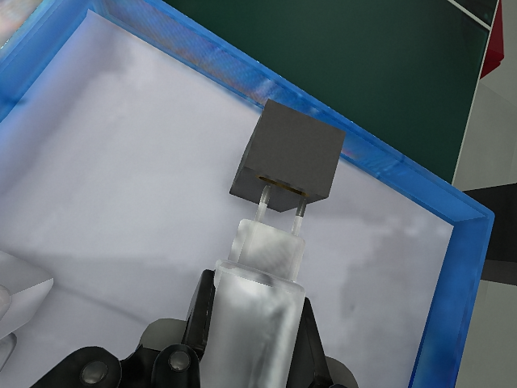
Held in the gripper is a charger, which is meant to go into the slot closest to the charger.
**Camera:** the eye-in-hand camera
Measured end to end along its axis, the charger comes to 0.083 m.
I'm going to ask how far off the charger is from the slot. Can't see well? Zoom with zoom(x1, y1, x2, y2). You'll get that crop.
zoom(150, 130, 380, 360)
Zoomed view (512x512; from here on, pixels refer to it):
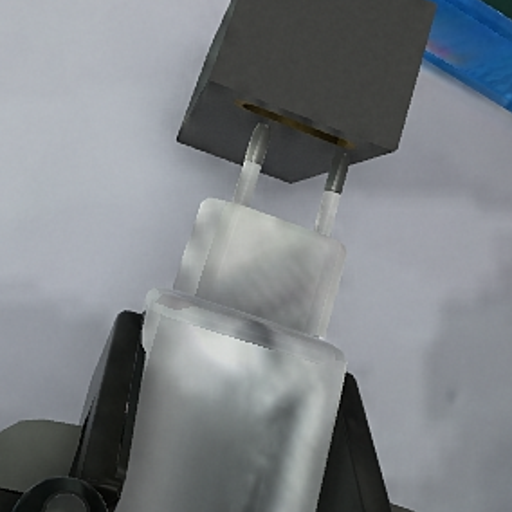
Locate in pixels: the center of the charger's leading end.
[304, 138]
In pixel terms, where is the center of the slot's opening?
[295, 124]
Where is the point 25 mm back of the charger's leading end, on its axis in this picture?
[271, 250]
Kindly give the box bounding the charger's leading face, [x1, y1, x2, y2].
[255, 119, 353, 156]
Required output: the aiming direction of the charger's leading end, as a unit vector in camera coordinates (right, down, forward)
[0.30, -0.93, 0.23]
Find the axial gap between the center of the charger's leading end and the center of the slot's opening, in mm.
0.5 mm
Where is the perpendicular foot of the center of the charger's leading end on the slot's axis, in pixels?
[295, 127]
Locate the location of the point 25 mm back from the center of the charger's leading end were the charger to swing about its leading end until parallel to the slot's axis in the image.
[269, 249]
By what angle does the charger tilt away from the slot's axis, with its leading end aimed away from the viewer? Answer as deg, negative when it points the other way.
1
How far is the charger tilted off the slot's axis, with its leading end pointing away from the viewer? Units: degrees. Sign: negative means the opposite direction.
1
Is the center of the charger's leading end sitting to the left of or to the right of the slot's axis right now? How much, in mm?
Right, 2.6 mm
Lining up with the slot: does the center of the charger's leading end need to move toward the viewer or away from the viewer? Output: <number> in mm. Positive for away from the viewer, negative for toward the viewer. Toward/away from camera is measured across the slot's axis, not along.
-6.2
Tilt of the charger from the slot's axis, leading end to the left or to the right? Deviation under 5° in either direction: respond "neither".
neither
